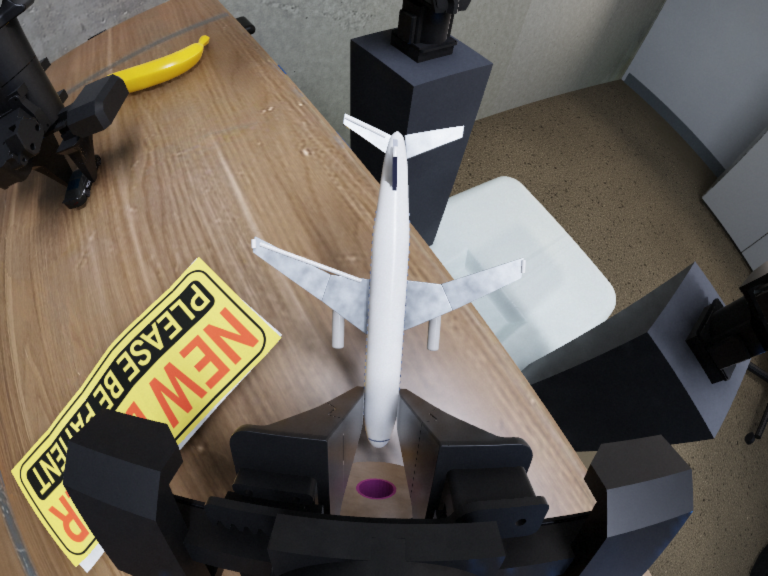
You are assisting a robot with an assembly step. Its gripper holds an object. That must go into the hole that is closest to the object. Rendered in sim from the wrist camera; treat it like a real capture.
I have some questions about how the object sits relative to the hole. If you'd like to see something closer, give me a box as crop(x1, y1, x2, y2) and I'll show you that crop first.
crop(250, 330, 470, 550)
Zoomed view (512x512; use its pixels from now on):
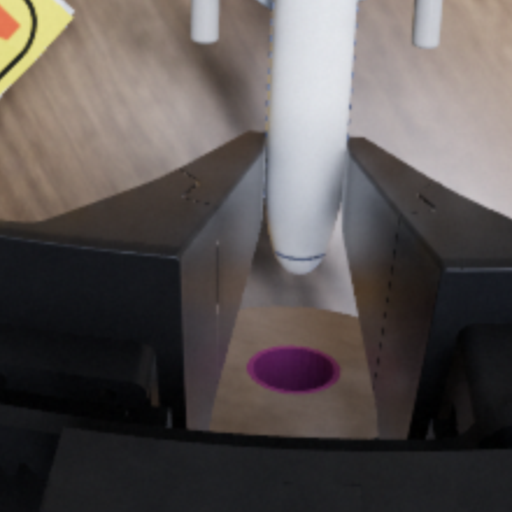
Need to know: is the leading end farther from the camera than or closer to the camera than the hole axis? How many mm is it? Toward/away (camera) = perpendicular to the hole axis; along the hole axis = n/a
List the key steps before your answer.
Leading end at (298, 272), hole at (293, 368)
Gap along the axis ≈ 25.8 mm
Pushed straight in, it lands at (291, 375)
Its miss has a component of 6.8 px closer to the camera
Scale that way ≈ 2.42 px/mm
Offset = 6.8 / 2.42 = 2.8 mm
Answer: closer, 2.8 mm
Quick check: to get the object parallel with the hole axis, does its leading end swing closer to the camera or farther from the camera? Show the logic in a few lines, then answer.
If it were straight, the object would be seen about 64° from end-on
It's seen about 60° from end-on
Its tail end leans 64 - 60 = 4° closer to the camera, so its leading end points farther from the camera
Answer: closer
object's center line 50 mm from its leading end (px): (309, 39)
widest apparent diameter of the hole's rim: 81 px
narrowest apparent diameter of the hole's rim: 42 px
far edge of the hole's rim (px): (295, 348)
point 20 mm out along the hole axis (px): (298, 291)
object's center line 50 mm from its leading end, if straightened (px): (312, 35)
